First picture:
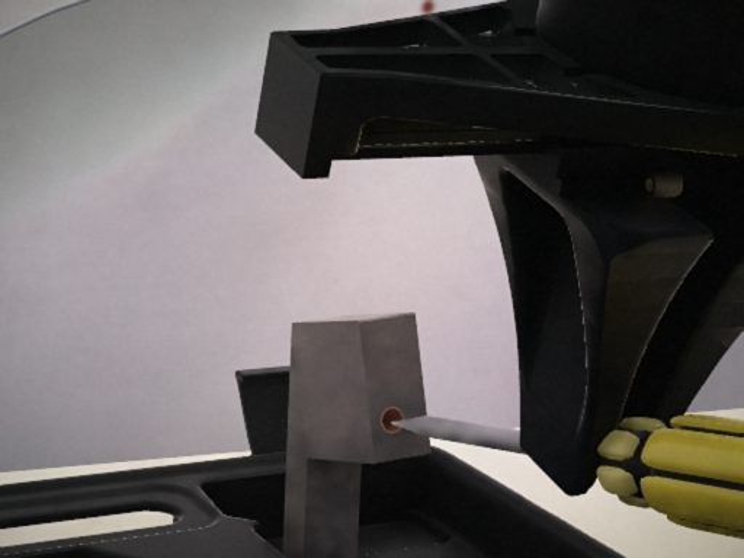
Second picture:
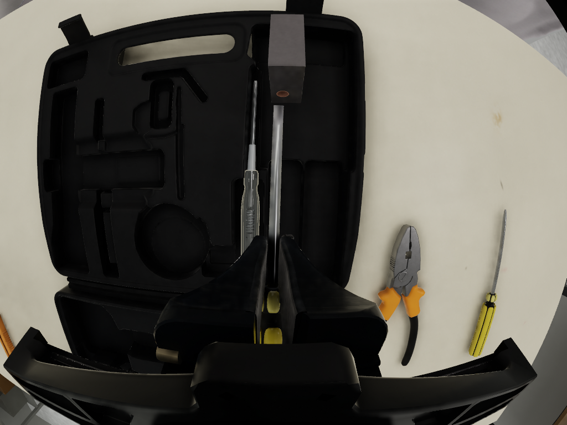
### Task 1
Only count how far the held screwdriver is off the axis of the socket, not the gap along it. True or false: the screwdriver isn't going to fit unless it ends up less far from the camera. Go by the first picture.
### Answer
False

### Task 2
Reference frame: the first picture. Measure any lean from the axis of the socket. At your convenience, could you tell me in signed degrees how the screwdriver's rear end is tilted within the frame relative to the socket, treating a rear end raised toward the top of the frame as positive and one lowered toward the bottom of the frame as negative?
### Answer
-3°

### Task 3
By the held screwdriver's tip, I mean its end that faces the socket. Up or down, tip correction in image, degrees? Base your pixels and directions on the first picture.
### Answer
Down 3°

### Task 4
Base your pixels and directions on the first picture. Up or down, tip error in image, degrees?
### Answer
Up 3°
